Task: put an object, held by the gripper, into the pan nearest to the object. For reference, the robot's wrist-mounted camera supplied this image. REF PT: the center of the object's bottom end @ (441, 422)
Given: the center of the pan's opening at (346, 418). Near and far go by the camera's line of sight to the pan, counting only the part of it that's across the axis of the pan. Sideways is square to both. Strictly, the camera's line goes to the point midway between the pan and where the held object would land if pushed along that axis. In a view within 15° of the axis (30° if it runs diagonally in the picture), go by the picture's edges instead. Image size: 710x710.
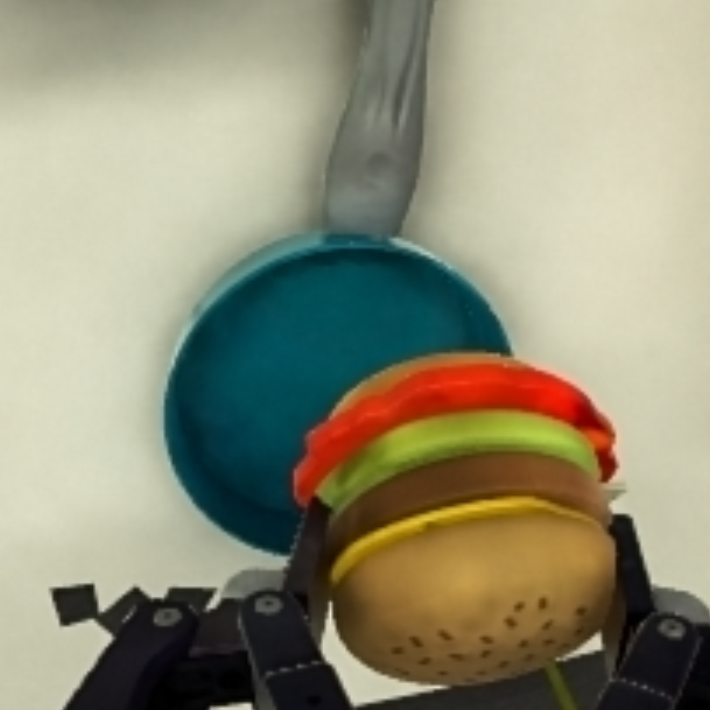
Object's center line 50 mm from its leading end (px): (476, 603)
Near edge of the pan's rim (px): (270, 267)
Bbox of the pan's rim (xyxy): [169, 249, 511, 556]
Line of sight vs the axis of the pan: 32°
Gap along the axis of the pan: 47 mm
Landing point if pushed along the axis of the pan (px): (397, 345)
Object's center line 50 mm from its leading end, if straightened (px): (511, 542)
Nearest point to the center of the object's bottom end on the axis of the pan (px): (379, 505)
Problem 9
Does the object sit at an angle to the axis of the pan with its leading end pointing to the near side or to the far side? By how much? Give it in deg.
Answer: Near side, 21°
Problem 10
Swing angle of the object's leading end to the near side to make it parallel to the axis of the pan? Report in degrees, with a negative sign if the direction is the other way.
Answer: -21
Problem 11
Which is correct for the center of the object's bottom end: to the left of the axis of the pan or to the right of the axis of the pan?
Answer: Right
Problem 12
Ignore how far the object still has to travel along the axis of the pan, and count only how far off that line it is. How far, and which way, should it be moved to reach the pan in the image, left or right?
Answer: 24 mm left
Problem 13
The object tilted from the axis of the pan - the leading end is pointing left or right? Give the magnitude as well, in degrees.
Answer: Right, 14°
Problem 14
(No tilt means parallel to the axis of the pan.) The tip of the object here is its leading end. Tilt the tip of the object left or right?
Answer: Left
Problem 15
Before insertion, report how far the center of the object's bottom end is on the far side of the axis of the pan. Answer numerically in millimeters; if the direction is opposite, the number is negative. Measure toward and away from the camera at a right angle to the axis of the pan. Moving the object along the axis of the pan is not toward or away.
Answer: -16
